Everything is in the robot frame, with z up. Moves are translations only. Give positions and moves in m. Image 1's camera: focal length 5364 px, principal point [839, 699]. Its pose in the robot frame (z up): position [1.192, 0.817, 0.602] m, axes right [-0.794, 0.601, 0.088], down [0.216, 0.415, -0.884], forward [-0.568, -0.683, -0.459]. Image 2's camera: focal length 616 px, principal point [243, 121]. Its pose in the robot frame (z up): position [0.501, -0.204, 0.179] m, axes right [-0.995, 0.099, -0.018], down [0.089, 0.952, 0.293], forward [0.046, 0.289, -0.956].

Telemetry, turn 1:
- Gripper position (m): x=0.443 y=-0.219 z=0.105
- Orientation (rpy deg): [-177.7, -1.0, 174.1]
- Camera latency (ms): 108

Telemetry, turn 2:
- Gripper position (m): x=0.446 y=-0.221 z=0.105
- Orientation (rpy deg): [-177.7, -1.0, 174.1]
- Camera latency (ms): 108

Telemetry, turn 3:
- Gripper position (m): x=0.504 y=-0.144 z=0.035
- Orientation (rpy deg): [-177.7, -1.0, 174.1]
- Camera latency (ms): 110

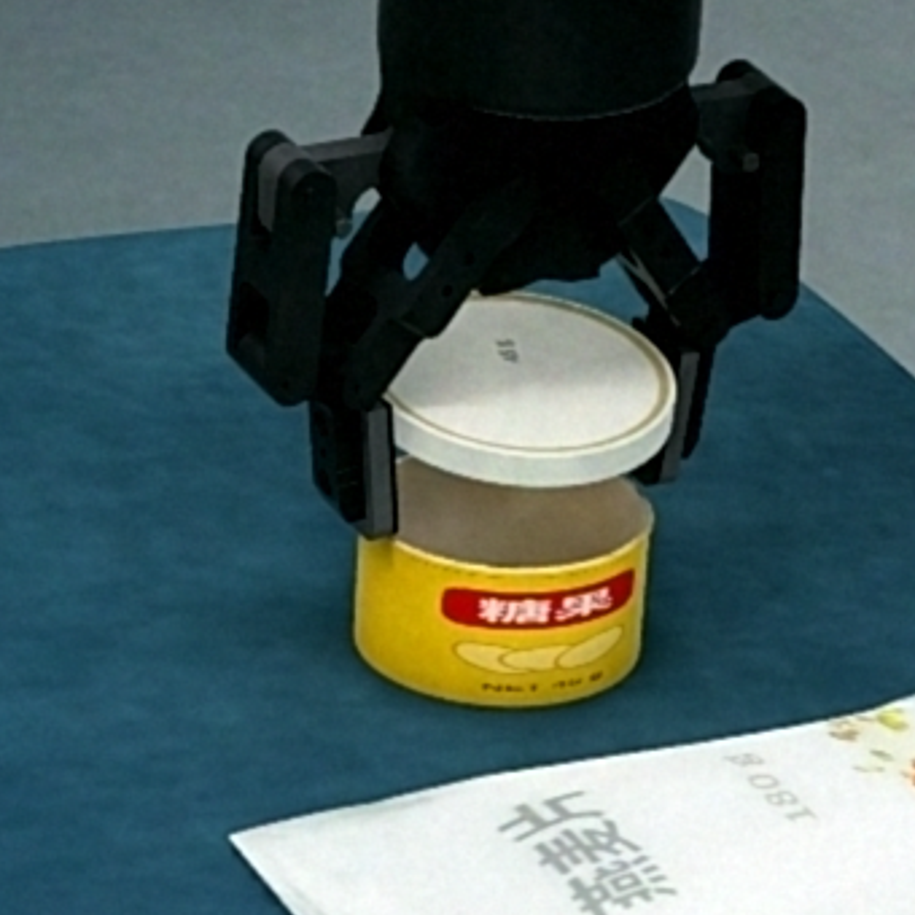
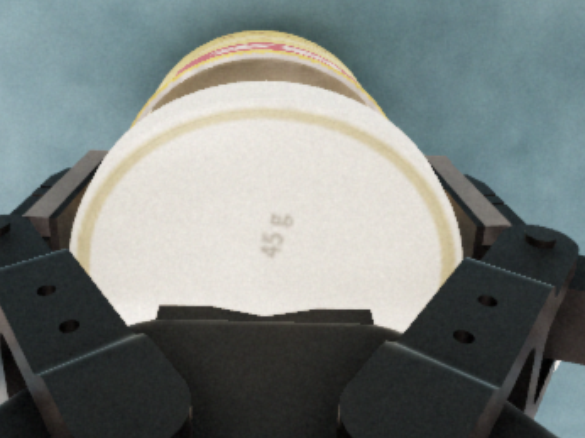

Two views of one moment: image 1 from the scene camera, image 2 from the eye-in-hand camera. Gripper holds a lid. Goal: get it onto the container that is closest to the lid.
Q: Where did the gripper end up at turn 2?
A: x=0.446 y=-0.221 z=0.105
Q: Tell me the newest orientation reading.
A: [-177.7, -1.0, 174.1]
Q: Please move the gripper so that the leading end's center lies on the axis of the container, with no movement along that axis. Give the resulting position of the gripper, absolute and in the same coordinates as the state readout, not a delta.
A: x=0.504 y=-0.145 z=0.035
